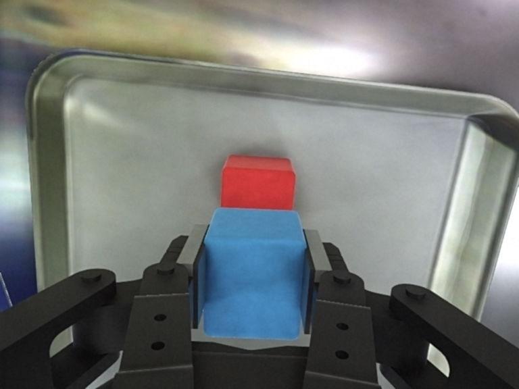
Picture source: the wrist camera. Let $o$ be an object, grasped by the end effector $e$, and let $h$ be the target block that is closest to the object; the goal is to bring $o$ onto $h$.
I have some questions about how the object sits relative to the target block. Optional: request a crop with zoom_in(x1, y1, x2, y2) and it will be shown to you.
zoom_in(140, 120, 370, 350)
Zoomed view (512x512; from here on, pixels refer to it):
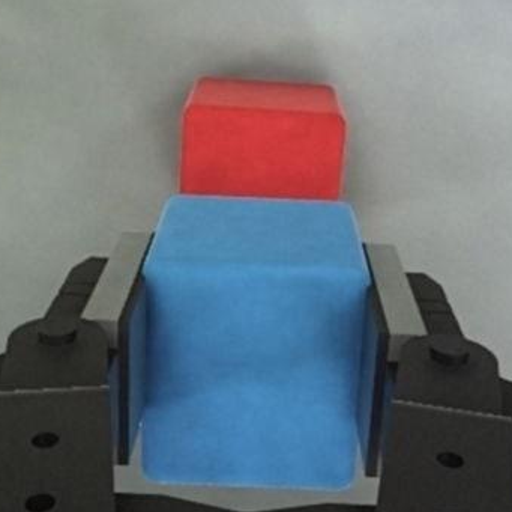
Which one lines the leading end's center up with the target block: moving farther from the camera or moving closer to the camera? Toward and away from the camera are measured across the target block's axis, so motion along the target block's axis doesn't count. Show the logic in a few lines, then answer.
Leading end at (256, 290), target block at (259, 199)
Gap along the axis ≈ 32.3 mm
Pushed straight on, it lands at (258, 230)
Its miss has a component of 30.8 px farther from the camera
Scale that way ≈ 4.24 px/mm
Offset = 30.8 / 4.24 = 7.3 mm
Final answer: Closer
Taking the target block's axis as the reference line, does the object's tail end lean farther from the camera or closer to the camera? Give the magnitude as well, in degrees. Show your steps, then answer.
If it were straight, the object would be seen about 24° from end-on
It's seen about 24° from end-on
Its tail end leans 24 - 24 = 0°
Final answer: 0 deg
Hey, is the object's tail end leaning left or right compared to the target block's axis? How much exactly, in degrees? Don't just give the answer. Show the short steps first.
Leading end at (256, 290)
30 mm back along its center line: (252, 368)
If it were straight, that would be at (253, 369)
The difference has a component of 0.9 px left
At about 6.32 px/mm, that's 0.9 / 6.32 = 0.1 mm
Its tail end leans asin(0.1 / 30) = 0° that way
Final answer: 0 deg
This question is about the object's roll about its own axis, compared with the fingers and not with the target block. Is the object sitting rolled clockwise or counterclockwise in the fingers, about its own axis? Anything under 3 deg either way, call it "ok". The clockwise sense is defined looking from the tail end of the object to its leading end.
ok
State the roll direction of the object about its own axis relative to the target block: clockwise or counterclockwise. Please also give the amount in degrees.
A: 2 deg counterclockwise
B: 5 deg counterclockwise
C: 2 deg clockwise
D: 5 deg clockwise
A
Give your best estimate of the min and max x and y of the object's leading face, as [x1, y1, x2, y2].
[166, 192, 351, 382]
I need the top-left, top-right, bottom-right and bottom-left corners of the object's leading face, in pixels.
(168, 192), (351, 199), (339, 382), (166, 375)
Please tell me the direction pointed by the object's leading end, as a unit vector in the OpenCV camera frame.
[0.01, -0.28, 0.96]
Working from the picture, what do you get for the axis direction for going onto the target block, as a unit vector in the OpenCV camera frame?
[0.01, -0.28, 0.96]
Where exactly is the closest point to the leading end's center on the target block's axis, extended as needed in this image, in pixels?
(257, 254)
